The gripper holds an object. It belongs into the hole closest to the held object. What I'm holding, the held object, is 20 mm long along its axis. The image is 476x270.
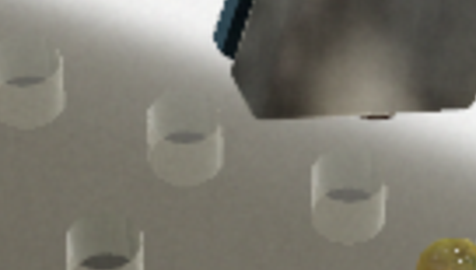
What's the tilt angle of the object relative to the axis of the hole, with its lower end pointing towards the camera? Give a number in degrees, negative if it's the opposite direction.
4
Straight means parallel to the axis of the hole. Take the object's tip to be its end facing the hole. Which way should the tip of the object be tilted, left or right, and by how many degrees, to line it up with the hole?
Right, 8 degrees
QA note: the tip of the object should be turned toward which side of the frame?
Right
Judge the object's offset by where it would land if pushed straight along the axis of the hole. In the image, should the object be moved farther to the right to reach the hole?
No
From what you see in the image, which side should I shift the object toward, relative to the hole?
The left
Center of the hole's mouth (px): (349, 174)
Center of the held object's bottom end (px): (369, 110)
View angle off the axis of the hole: 41°
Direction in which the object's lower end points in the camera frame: [-0.18, 0.65, 0.74]
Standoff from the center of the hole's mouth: 8.0 mm
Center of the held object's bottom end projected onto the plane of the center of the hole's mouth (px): (367, 173)
